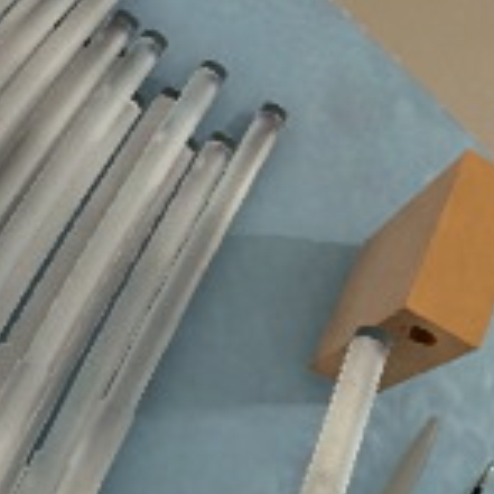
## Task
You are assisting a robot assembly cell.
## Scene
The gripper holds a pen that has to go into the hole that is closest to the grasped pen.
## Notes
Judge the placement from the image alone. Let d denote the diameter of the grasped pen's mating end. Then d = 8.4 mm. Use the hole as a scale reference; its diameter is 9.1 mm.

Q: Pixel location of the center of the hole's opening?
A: [418, 334]

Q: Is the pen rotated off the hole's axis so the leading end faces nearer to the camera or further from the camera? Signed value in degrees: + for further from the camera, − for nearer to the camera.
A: 13

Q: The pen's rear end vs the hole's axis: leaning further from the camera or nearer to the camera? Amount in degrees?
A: 13° nearer

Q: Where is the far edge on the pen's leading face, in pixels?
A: [369, 344]

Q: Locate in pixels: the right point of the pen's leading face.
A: [391, 340]

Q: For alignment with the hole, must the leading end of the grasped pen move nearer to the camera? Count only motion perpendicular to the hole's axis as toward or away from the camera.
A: no

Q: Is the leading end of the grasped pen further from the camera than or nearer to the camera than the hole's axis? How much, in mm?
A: 6.2 mm nearer

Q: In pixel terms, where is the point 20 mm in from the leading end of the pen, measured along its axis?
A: [349, 408]

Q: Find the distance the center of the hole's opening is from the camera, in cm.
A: 19.5 cm

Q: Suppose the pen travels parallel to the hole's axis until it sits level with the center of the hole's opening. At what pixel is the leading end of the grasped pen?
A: [383, 308]

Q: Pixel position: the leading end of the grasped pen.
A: [373, 334]

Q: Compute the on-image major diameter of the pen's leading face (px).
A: 38

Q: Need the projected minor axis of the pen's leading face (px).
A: 21

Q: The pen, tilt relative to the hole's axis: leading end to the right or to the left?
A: left

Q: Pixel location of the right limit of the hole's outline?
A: [437, 342]

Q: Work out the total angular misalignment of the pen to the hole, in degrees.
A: 14
